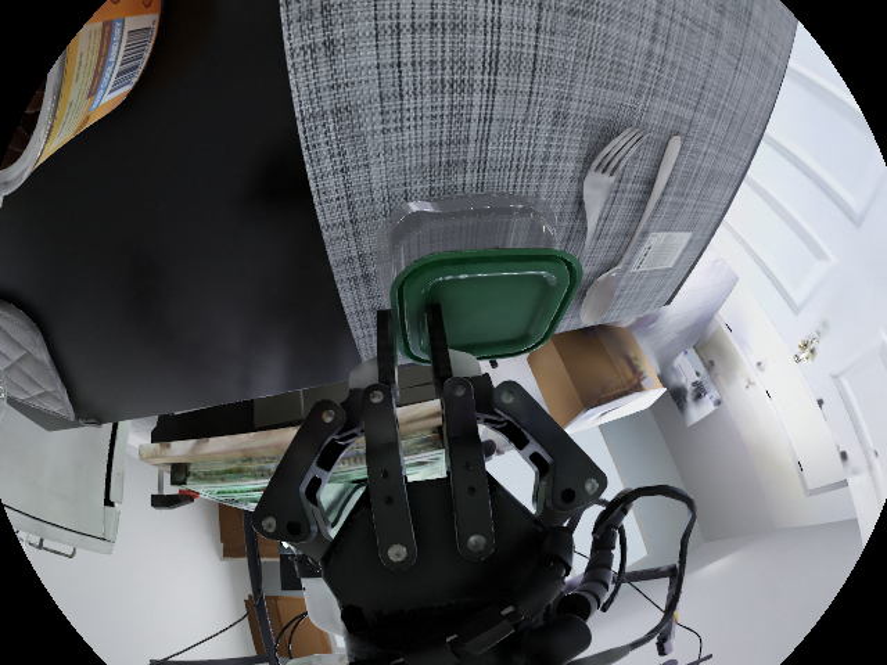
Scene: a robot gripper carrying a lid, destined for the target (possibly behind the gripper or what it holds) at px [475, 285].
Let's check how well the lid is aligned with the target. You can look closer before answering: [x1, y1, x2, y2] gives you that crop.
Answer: [320, 90, 650, 420]
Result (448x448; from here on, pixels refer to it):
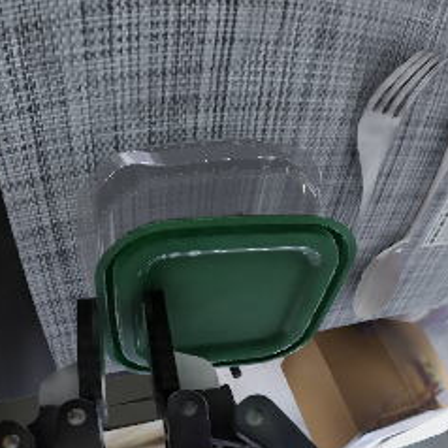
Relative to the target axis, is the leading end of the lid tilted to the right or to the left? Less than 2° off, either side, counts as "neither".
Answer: right
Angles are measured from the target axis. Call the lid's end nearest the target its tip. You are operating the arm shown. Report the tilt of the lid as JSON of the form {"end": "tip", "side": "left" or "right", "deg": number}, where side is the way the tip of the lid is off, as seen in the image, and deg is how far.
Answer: {"end": "tip", "side": "right", "deg": 7}
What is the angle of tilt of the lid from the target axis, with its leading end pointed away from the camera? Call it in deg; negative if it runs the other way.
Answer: 0
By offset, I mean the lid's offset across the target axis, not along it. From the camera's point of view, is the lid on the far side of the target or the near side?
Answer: The far side
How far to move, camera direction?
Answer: 7 mm toward the camera.
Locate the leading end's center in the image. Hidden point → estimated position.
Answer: (221, 299)
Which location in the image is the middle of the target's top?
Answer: (210, 265)
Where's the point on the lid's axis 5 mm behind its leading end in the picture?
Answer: (224, 310)
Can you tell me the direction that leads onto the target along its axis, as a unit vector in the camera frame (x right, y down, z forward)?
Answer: [-0.25, -0.79, 0.57]
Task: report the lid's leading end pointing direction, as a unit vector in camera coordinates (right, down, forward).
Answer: [-0.13, -0.83, 0.55]
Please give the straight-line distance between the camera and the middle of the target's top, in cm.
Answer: 16.7 cm
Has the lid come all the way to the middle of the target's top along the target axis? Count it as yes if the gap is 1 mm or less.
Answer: no
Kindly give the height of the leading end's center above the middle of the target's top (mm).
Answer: 12
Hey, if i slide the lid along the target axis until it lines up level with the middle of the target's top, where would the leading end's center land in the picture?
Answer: (211, 277)
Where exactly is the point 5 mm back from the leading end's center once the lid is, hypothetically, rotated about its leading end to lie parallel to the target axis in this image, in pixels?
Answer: (225, 310)
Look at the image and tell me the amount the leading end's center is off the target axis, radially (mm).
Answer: 7
